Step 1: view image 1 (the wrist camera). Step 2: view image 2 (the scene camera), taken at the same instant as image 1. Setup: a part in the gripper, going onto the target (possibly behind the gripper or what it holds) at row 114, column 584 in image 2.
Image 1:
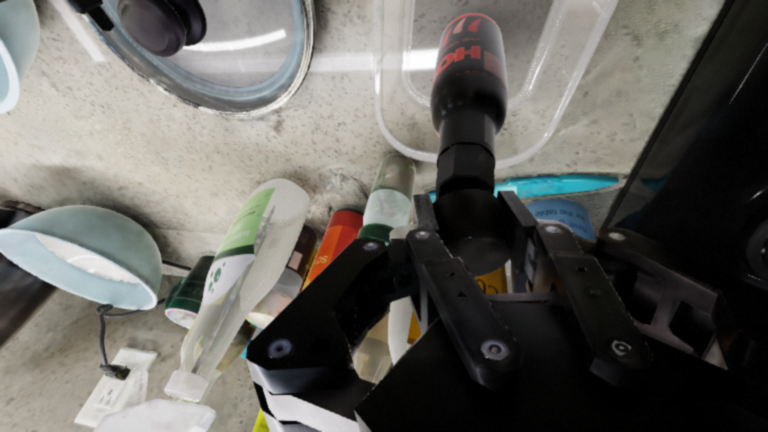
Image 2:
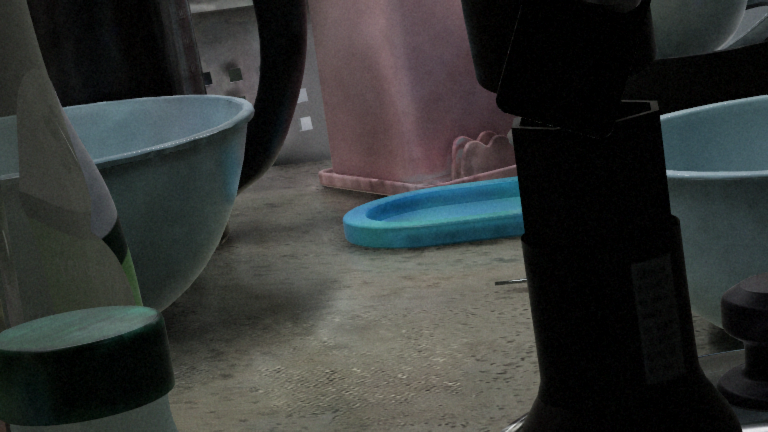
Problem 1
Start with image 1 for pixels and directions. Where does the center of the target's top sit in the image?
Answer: [464, 195]
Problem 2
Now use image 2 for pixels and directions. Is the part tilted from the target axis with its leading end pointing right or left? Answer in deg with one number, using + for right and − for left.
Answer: 2
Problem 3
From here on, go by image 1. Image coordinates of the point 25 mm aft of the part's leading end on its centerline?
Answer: [471, 258]
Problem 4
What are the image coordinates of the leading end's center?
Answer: [462, 213]
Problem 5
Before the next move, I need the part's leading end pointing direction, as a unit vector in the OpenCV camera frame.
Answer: [-0.02, -0.77, 0.64]
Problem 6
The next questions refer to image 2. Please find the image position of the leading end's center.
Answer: [566, 65]
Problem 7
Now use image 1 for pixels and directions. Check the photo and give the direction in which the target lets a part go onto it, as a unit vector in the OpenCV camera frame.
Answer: [0.18, -0.75, 0.63]
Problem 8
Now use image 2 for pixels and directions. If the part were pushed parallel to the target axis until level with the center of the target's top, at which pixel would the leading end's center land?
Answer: [572, 115]
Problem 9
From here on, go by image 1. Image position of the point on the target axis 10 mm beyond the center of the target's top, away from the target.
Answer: [463, 211]
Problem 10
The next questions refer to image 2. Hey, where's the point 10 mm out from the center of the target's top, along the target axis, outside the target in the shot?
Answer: [578, 61]
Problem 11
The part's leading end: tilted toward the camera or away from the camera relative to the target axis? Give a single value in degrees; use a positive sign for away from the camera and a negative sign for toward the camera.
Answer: 11
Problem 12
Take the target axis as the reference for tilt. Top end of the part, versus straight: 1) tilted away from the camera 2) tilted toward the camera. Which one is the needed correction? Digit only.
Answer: 1
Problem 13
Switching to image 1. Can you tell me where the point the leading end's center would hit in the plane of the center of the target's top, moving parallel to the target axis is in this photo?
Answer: [463, 198]
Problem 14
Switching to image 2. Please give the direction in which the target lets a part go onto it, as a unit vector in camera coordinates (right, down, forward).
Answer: [0.14, 0.97, 0.19]
